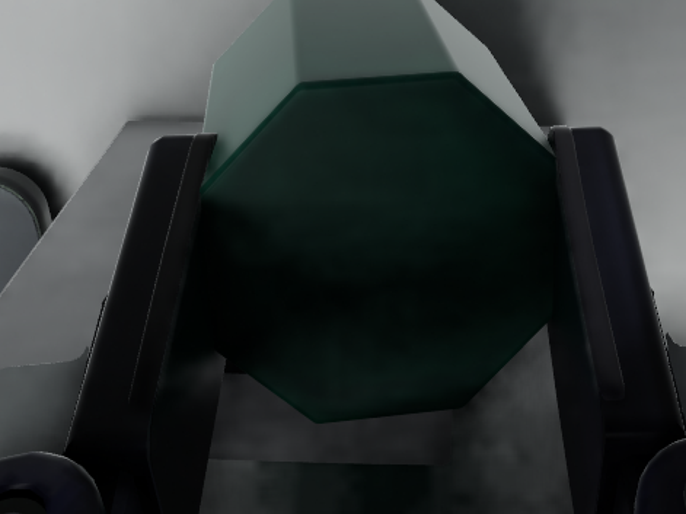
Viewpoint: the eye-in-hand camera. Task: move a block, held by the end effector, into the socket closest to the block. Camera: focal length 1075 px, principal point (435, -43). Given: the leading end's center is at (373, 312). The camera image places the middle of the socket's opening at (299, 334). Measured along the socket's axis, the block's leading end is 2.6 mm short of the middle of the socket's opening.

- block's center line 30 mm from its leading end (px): (364, 80)

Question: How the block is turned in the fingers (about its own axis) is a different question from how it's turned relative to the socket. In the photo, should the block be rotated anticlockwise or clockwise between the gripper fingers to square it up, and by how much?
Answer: It should be rotated 6° clockwise between the fingers.

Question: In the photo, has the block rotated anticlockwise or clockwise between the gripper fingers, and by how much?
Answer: It has rotated 6° anticlockwise between the fingers.
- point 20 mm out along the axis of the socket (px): (291, 188)
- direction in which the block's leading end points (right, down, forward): [0.02, 0.97, 0.25]
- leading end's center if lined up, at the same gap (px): (298, 316)

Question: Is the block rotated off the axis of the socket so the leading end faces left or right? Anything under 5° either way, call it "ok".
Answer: ok
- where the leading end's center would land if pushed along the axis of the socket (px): (374, 330)
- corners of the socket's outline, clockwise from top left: (190, 239), (460, 244), (449, 466), (84, 455)

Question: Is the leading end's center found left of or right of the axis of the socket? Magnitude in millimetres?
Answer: right, 9 mm

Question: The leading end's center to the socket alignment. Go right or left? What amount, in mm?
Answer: left, 9 mm

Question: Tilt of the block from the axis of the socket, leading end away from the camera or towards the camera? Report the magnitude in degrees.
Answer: towards, 3°

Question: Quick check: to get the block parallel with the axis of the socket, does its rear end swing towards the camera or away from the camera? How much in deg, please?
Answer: towards, 3°

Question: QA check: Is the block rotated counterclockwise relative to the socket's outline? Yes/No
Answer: Yes
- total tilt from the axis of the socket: 3°
